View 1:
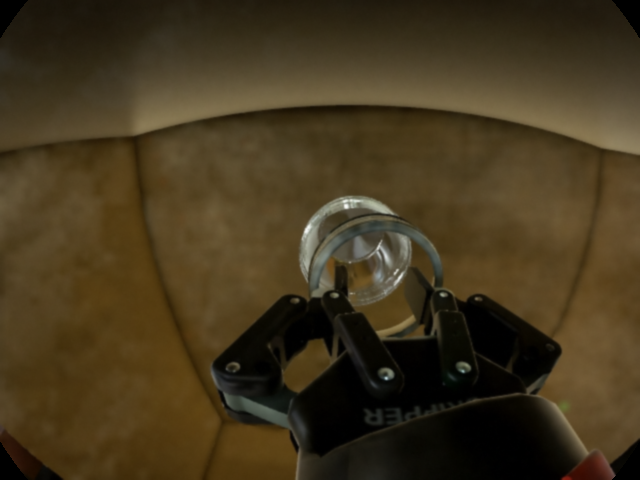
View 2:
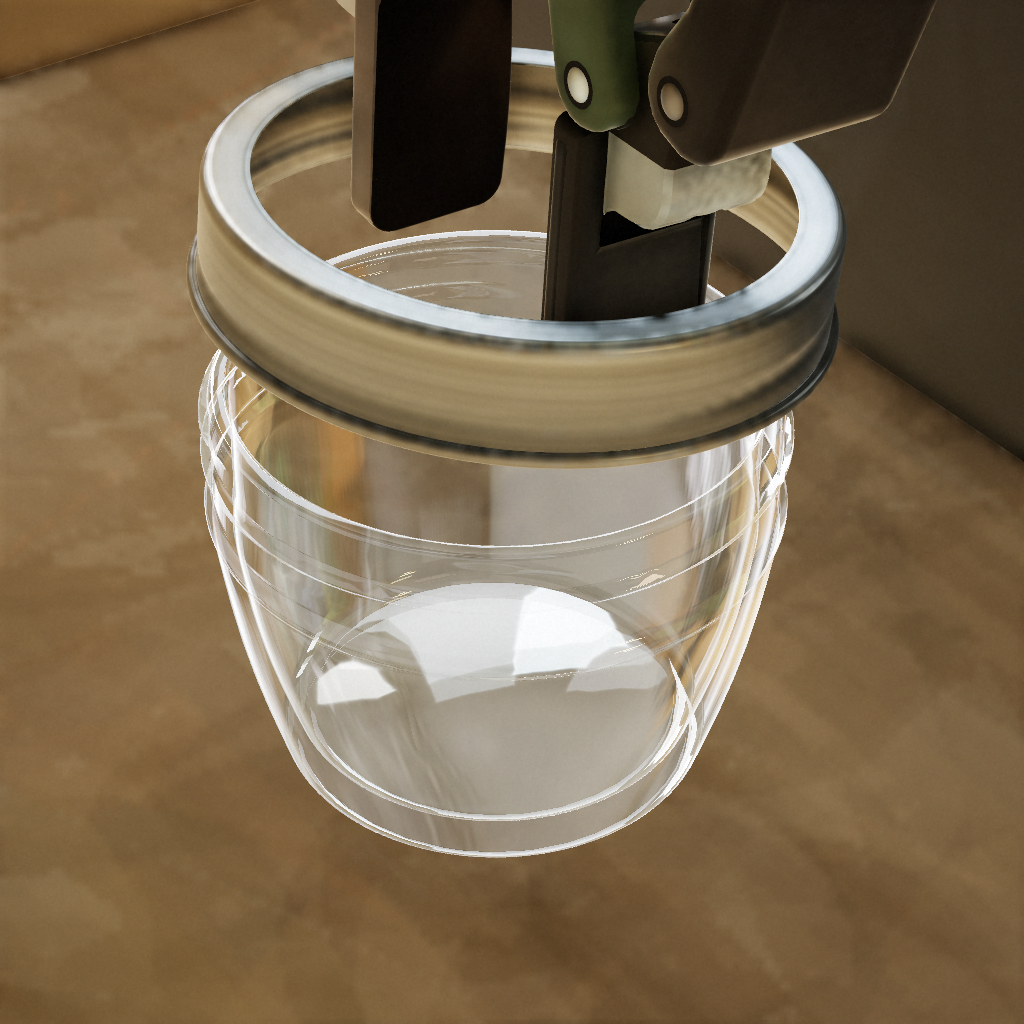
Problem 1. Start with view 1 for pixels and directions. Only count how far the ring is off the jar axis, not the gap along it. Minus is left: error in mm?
8.3 mm
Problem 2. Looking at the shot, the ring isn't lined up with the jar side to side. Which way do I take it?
Left
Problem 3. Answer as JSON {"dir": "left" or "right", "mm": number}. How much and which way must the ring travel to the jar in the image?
{"dir": "left", "mm": 8.3}
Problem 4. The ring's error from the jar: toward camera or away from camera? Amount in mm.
Away from camera, 7.2 mm.
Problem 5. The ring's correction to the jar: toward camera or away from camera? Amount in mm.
Toward camera, 7.2 mm.
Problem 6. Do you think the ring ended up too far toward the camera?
No
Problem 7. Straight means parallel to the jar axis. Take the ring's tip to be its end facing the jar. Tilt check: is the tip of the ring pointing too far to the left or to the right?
left
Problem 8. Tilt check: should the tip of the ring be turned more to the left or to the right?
right
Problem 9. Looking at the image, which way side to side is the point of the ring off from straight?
Left
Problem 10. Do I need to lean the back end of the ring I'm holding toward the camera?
No.
